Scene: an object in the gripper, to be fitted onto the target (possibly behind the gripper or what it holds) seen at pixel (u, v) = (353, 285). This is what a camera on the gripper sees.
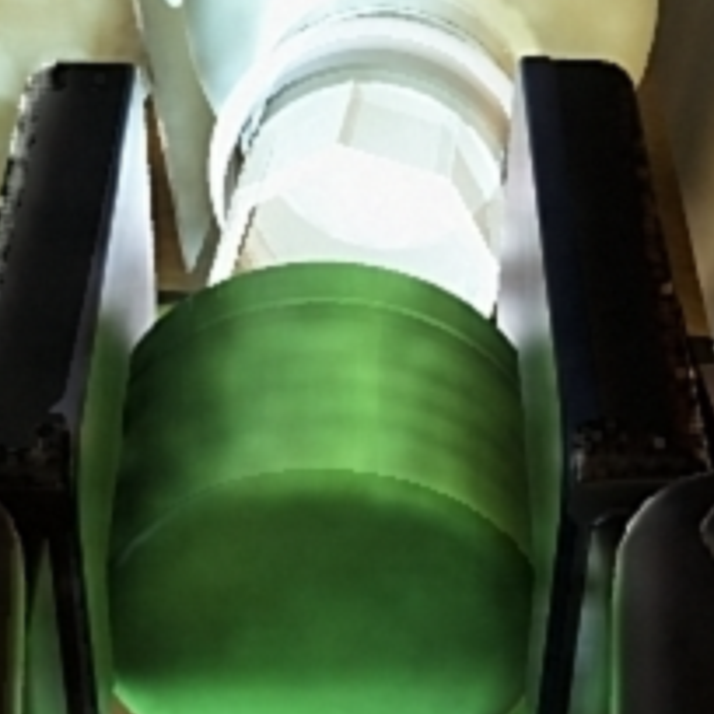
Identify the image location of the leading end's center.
(326, 429)
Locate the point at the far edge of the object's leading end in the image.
(287, 575)
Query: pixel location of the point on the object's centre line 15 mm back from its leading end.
(322, 614)
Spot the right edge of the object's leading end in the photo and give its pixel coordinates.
(534, 457)
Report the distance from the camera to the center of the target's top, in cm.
13.6 cm
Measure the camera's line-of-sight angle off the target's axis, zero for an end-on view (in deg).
25.5°
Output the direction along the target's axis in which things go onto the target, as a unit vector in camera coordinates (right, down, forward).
[0.08, -0.44, 0.89]
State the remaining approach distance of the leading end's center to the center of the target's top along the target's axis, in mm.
19.9 mm
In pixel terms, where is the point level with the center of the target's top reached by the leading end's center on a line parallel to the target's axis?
(357, 290)
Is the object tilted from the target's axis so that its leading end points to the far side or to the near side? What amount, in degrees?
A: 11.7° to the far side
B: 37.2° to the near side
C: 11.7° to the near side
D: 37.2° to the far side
C
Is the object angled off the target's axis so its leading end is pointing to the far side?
no
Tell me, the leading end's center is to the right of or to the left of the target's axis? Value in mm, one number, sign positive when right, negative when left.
0.3
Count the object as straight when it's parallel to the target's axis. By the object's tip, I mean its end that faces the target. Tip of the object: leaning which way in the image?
Left
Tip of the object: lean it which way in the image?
Right
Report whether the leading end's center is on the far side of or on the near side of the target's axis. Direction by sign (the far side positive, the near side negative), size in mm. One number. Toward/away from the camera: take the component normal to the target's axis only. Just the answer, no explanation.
0.3
